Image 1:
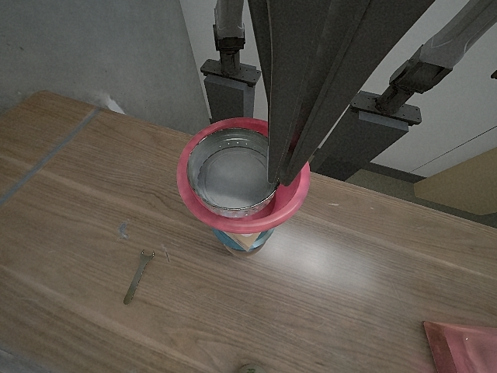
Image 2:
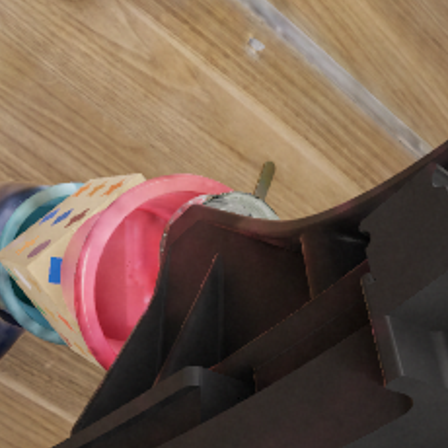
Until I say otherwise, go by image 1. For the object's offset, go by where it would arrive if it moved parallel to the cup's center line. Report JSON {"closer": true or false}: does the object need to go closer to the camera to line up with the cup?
{"closer": false}
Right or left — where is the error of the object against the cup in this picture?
Left
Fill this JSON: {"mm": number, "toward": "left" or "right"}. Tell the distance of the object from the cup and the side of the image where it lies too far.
{"mm": 4, "toward": "left"}
